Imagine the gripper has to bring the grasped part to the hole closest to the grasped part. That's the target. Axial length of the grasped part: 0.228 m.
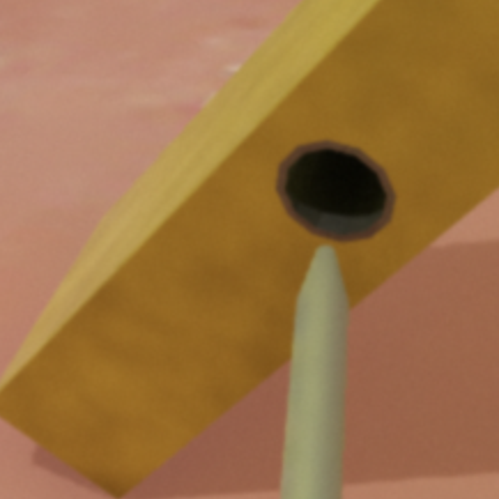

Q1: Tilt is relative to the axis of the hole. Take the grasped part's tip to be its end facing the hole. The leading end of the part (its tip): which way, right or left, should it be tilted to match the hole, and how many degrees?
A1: Right, 11.4°
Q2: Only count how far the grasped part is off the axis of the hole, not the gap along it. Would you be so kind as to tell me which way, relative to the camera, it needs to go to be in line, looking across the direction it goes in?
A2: Away from the camera
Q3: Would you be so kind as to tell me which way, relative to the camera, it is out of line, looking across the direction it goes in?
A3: Toward the camera
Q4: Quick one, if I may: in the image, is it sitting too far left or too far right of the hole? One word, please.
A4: right
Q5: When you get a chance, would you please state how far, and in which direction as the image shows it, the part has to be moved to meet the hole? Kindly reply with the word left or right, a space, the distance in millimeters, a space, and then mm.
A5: left 1 mm
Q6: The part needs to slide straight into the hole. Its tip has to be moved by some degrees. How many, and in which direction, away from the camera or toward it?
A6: 7.1 degrees, toward the camera.
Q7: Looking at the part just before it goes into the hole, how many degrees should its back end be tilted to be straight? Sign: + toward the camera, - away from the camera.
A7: -7.1°
